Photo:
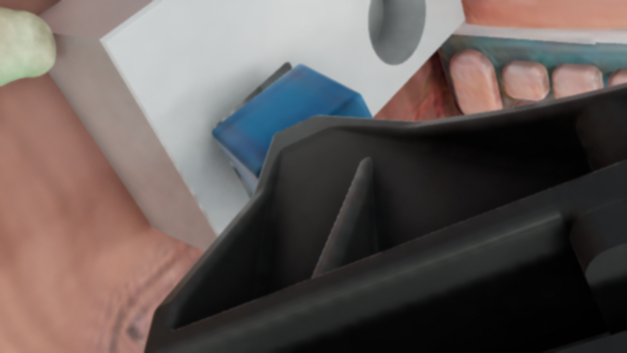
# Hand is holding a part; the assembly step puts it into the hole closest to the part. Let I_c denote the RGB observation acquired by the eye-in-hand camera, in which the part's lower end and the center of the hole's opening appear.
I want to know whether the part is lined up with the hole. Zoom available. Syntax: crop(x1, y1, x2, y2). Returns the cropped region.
crop(120, 0, 430, 310)
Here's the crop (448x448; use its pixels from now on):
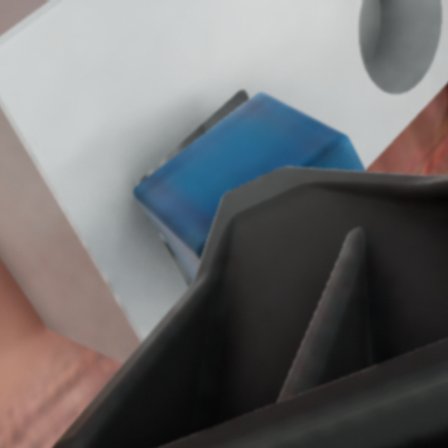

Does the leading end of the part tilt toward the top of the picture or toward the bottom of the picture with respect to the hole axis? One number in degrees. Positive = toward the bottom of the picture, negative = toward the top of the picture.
-12.5

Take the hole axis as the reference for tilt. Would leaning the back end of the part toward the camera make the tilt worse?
Yes

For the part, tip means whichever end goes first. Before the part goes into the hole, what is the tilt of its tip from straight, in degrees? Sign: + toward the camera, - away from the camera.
-14.7°

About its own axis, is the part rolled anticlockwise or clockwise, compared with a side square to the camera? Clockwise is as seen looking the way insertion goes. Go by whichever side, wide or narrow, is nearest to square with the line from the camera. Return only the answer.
clockwise

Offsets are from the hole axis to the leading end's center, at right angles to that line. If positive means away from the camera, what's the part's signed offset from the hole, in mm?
-3 mm

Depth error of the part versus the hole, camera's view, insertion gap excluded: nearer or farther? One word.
nearer

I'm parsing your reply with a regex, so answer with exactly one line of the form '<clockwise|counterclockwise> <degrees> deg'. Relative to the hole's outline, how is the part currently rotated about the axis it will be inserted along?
counterclockwise 6.0 deg

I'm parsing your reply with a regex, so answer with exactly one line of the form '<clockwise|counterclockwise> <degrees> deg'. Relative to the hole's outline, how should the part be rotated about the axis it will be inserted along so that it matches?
clockwise 6.0 deg

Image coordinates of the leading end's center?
[234, 198]

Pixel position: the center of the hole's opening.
[221, 199]

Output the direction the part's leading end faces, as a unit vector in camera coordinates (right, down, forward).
[-0.47, -0.37, 0.80]

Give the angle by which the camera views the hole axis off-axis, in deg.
44.6°

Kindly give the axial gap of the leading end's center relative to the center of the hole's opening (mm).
6 mm
